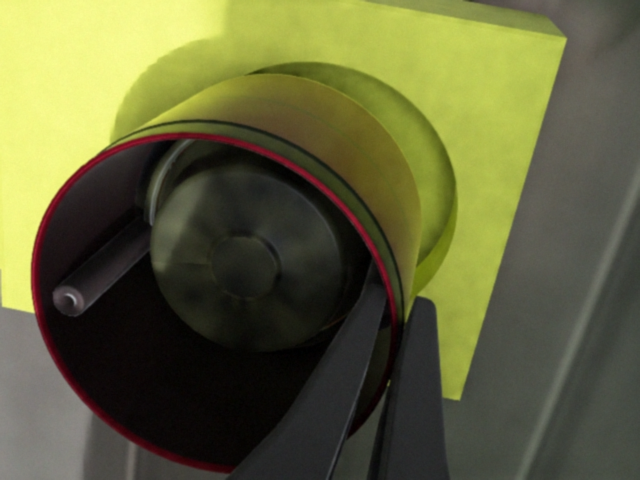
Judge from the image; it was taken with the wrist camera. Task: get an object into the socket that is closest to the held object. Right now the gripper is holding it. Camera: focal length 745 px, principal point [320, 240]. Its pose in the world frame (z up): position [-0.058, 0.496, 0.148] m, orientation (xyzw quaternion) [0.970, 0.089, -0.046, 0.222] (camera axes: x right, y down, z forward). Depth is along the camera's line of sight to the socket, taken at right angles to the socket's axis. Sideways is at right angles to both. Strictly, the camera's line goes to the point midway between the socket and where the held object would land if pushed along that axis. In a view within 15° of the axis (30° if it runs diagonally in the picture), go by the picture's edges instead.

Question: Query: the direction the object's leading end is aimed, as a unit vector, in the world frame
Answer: [0.07, -0.03, -1.00]
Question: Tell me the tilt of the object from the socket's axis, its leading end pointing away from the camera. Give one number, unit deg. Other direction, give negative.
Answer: +1
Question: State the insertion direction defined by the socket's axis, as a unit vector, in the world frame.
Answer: [0.00, 0.00, -1.00]
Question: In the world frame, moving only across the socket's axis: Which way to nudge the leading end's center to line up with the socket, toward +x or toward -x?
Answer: +x
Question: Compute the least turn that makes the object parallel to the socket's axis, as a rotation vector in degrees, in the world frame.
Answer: [2, 4, 0]
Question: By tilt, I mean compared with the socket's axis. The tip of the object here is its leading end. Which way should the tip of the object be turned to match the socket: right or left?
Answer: Left
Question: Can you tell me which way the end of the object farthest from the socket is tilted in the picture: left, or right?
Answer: Left
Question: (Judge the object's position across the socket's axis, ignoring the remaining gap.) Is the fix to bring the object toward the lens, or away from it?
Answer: Toward the lens, 3 mm.
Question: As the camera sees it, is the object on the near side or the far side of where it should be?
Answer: the far side
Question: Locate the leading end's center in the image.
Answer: [279, 216]
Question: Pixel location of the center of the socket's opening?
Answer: [311, 206]
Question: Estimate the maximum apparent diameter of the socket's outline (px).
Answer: 289
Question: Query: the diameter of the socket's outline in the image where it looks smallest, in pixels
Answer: 264
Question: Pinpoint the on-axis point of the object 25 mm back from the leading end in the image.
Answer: [248, 259]
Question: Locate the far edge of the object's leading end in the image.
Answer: [234, 327]
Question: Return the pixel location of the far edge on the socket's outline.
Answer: [264, 318]
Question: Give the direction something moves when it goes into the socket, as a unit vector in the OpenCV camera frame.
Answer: [0.13, -0.42, 0.90]
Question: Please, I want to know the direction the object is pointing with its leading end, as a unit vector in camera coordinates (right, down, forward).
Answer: [0.20, -0.38, 0.91]
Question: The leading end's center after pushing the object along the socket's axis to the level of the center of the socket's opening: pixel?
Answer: [282, 207]
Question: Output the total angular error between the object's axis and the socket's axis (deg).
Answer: 5
